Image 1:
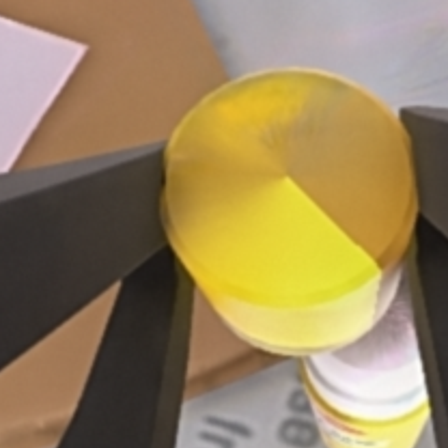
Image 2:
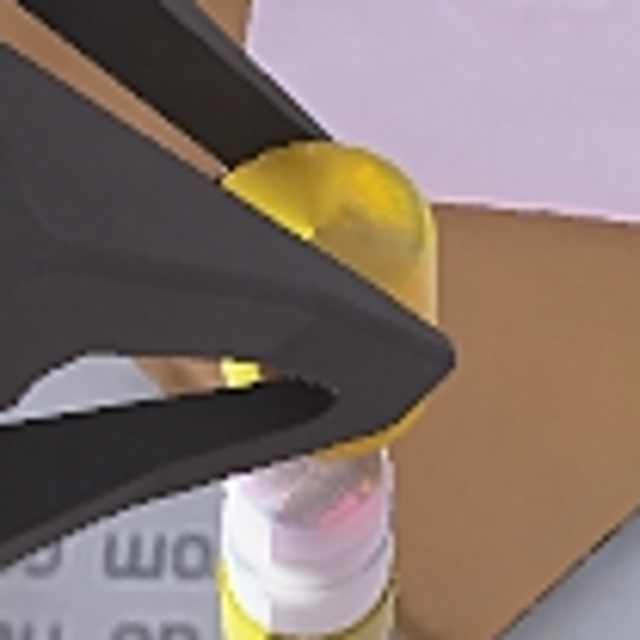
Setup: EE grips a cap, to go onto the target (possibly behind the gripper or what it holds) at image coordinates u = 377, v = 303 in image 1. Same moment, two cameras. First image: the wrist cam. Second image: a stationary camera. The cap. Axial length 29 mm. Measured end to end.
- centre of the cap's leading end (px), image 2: (331, 367)
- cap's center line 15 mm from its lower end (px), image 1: (294, 223)
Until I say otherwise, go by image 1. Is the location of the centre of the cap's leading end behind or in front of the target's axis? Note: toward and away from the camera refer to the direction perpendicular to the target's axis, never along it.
behind
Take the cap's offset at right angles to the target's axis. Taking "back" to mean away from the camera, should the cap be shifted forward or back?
forward
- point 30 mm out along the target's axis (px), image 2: (311, 315)
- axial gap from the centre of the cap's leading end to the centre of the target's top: 4.0 mm
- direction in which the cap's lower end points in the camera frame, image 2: [-0.03, 0.50, 0.87]
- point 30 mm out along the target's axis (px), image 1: (381, 210)
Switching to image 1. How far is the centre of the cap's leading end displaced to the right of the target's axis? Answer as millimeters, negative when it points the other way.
-9.3
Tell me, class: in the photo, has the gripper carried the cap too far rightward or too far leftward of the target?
It has carried it too far leftward.
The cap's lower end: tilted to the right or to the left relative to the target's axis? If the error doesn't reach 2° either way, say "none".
none
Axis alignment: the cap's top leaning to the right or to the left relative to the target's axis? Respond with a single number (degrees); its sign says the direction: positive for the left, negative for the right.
-1.2
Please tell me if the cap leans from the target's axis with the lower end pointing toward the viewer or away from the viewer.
away
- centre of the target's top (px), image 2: (309, 457)
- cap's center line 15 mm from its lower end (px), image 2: (323, 301)
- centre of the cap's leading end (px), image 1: (300, 259)
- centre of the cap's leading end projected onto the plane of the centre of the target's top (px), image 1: (303, 270)
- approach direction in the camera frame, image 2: [-0.11, 0.54, 0.84]
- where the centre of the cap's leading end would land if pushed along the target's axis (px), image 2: (330, 384)
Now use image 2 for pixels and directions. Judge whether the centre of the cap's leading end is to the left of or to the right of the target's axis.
right
